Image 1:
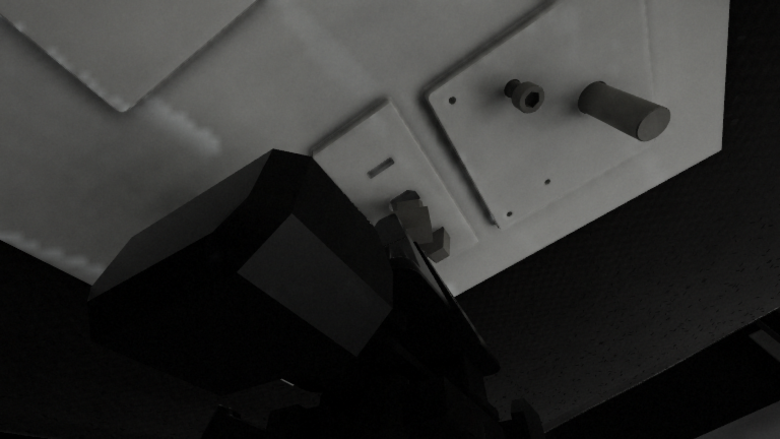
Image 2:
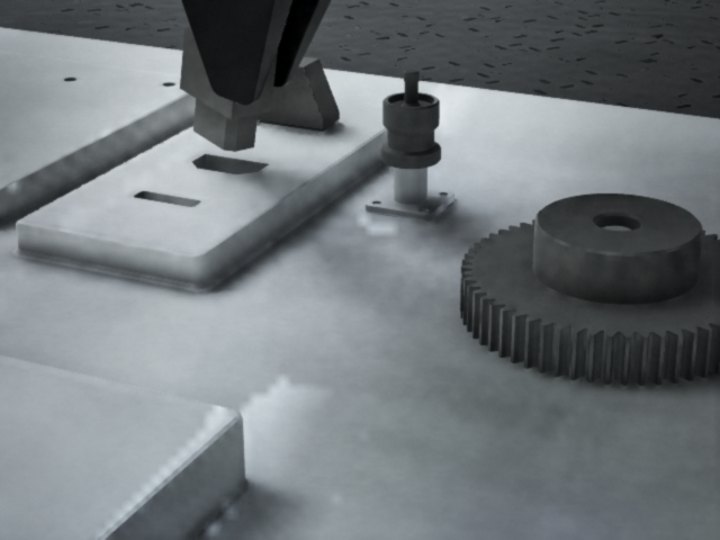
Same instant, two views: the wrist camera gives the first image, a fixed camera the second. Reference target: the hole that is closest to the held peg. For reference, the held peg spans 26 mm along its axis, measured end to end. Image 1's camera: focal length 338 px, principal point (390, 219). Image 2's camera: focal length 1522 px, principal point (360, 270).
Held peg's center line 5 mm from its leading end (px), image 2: (223, 119)
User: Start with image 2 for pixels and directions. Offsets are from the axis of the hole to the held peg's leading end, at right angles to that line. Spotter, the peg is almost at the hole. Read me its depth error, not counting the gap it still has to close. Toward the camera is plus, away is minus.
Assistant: -1 mm
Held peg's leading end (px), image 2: (221, 137)
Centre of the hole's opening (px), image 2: (227, 164)
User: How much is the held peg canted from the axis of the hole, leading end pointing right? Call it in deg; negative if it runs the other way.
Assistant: -7
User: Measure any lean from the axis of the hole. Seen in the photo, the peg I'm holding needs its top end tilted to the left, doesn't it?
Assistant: Yes
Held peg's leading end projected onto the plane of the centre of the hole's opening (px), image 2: (222, 163)
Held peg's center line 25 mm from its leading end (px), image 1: (412, 235)
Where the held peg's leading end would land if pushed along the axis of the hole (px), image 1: (405, 199)
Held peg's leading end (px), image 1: (408, 206)
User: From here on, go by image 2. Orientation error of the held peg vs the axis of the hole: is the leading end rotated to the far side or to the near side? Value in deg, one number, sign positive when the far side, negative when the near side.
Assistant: 6
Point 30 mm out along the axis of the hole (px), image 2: (222, 47)
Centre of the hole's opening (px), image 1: (403, 201)
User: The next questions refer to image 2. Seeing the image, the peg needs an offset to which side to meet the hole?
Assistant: The right
